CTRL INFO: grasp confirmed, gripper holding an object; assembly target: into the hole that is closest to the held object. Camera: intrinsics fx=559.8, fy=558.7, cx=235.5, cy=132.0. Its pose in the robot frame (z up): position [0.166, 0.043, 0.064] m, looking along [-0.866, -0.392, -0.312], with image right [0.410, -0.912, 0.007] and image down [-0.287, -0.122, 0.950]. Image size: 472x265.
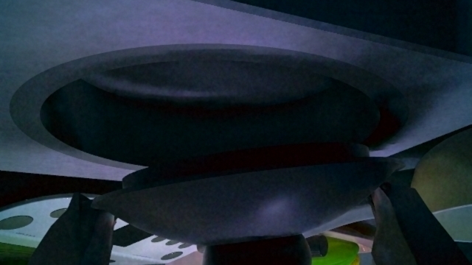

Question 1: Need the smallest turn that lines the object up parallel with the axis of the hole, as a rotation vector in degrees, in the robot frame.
[-9, 4, 0]

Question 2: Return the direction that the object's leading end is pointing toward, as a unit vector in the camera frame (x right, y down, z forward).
[-0.13, -0.98, 0.18]

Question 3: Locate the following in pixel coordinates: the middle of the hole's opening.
(212, 130)

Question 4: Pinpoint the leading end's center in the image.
(245, 167)

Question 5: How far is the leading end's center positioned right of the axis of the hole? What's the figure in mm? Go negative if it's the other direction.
6.4

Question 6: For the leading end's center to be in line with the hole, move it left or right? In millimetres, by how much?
left, 6.4 mm

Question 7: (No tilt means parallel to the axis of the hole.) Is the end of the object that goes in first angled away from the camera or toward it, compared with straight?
toward

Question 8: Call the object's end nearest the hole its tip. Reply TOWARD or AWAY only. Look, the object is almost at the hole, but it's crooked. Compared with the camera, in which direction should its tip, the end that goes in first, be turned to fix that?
AWAY

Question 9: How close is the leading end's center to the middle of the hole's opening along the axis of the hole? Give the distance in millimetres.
6.2 mm

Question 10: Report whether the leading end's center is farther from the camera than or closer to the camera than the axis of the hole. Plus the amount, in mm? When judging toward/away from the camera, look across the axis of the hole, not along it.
farther, 3.8 mm

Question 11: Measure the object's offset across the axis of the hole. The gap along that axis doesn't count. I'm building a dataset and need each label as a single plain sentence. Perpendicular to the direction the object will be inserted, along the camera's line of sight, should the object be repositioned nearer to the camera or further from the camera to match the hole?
It should be repositioned nearer to the camera.

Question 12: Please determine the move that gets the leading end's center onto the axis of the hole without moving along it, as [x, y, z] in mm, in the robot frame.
[0.9, 7.4, 0.0]

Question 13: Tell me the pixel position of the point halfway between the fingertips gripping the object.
(238, 191)

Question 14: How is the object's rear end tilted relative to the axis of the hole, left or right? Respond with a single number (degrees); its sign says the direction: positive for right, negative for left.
7

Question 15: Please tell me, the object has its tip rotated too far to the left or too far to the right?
Too far to the left.

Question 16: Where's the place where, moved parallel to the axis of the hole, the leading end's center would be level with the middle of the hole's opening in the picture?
(245, 136)

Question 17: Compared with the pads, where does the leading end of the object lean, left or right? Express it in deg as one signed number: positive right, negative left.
-5

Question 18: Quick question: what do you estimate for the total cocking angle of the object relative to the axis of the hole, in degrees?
10 degrees
